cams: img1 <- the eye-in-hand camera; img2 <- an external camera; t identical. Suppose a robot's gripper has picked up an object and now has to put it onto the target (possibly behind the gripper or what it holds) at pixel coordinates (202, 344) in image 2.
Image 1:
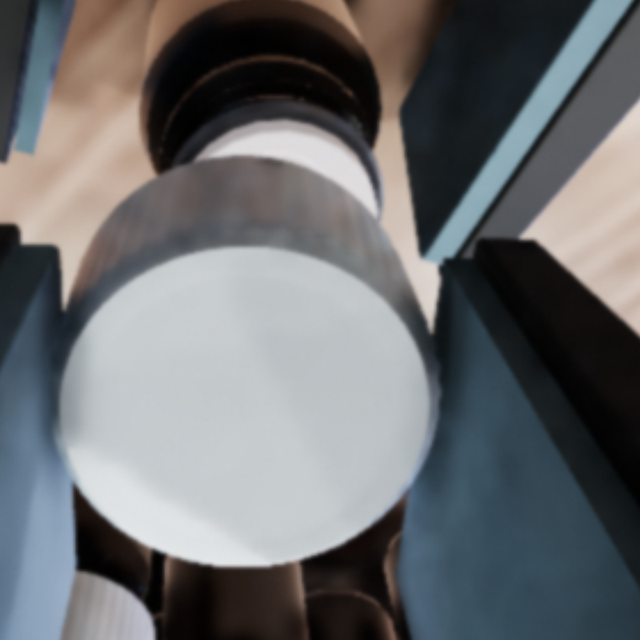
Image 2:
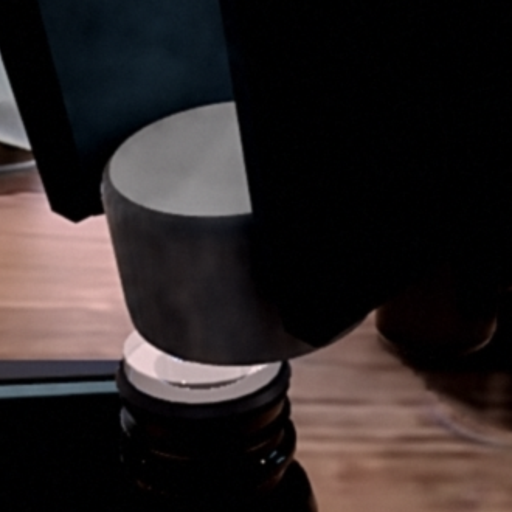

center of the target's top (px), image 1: [275, 228]
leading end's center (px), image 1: [239, 318]
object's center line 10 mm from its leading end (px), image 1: [242, 377]
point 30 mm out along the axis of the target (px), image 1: [313, 479]
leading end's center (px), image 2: [256, 290]
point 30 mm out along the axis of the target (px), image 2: [183, 63]
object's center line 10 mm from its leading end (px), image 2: [243, 207]
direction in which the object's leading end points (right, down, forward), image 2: [0.05, 0.76, 0.64]
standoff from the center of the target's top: 6 mm
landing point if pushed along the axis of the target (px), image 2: [257, 337]
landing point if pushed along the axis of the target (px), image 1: [236, 282]
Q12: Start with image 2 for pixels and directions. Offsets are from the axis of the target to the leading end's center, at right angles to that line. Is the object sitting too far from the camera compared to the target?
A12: Yes
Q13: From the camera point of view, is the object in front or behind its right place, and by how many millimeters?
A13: Behind, 1 mm
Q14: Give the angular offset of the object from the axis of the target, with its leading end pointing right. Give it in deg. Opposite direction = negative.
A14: 6
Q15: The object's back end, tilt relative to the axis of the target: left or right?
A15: left
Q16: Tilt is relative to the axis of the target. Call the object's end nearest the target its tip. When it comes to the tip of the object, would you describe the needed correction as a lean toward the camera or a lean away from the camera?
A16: Toward
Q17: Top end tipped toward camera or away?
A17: toward
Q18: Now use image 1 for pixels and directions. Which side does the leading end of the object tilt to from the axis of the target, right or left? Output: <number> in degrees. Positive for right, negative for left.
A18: 0
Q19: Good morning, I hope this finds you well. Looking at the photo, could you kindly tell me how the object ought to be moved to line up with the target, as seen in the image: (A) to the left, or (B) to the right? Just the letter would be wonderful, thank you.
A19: B
